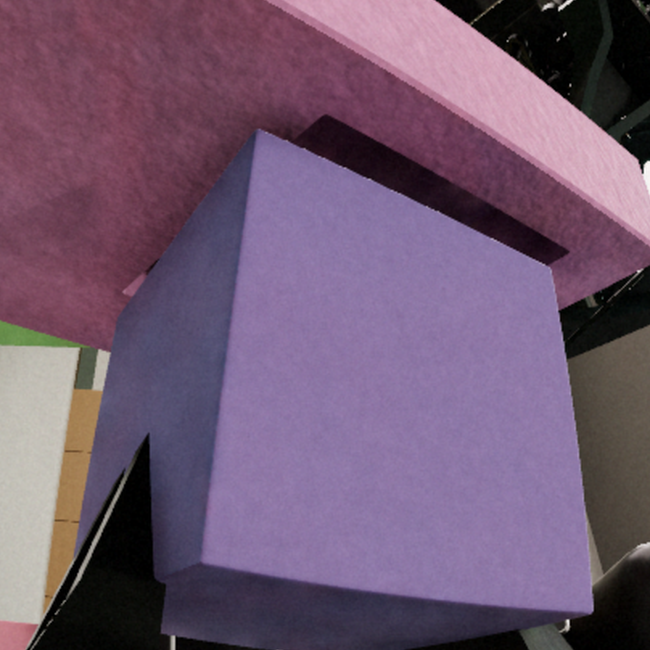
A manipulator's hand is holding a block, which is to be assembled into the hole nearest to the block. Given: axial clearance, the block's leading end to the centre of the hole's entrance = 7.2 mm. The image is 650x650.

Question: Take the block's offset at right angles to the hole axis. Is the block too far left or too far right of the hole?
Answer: left
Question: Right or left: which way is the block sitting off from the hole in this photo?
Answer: left
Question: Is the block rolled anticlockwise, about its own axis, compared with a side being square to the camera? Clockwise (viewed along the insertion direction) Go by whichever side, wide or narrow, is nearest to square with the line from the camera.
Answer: No
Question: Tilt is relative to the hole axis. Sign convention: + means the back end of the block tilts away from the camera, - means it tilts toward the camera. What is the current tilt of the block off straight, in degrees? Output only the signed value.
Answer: -6
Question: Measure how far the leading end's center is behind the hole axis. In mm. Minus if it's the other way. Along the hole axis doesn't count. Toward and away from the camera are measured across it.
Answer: -5.4
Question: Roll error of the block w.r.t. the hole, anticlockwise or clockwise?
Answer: Anticlockwise
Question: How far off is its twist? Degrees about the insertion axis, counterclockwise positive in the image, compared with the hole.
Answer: +8
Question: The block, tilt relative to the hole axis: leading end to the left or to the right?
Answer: Right
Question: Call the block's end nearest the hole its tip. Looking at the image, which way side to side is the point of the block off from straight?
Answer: Right
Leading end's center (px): (325, 294)
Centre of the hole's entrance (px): (347, 273)
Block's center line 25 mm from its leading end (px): (320, 419)
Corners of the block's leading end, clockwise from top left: (256, 125), (558, 268), (365, 397), (117, 315)
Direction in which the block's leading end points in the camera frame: [0.06, -0.81, 0.59]
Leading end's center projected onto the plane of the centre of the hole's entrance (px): (323, 260)
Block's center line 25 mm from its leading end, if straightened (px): (331, 425)
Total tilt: 7°
